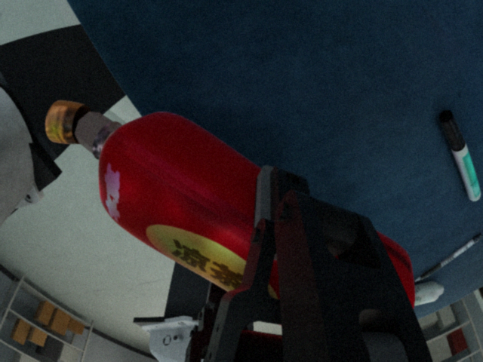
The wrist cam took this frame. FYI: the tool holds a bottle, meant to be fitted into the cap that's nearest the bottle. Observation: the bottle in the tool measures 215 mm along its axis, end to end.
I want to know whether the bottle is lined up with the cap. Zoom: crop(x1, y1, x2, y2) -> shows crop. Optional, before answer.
crop(50, 50, 210, 210)
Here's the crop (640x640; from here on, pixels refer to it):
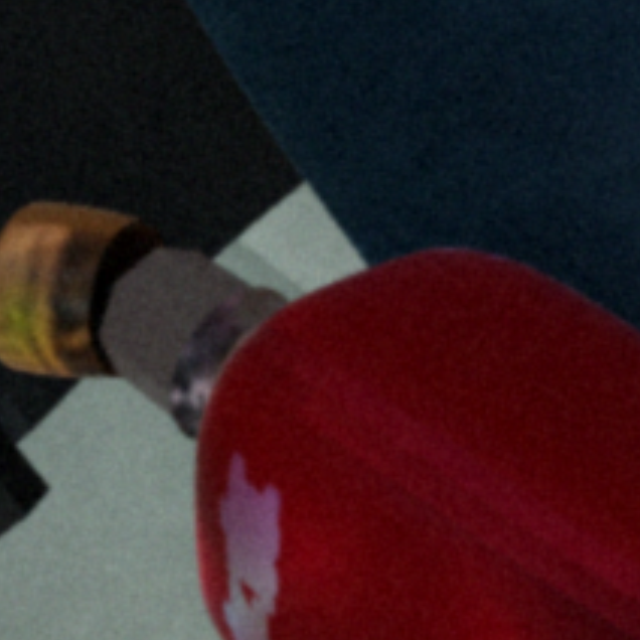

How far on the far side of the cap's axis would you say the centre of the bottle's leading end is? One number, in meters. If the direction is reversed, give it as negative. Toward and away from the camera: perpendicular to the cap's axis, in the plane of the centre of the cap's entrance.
-0.001

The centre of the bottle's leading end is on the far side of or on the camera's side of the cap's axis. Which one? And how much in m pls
camera's side, 0.001 m

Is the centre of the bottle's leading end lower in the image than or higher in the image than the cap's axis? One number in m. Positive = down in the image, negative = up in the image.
0.001

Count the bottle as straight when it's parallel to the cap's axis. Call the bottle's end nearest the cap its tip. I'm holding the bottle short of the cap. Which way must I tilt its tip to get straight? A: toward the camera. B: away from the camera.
A

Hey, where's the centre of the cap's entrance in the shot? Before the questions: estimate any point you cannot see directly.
[130, 299]

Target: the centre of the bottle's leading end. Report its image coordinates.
[156, 311]

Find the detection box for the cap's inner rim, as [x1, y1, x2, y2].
[90, 224, 167, 373]

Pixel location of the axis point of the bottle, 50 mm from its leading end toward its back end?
[351, 450]

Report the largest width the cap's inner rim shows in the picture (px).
151 px

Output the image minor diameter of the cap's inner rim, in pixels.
74 px

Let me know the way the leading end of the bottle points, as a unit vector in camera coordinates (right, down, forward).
[-0.85, -0.51, 0.13]

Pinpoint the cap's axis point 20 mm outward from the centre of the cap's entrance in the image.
[226, 313]

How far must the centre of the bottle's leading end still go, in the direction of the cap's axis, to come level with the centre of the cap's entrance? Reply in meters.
0.006 m

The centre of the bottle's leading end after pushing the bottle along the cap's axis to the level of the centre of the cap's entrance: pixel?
[127, 307]
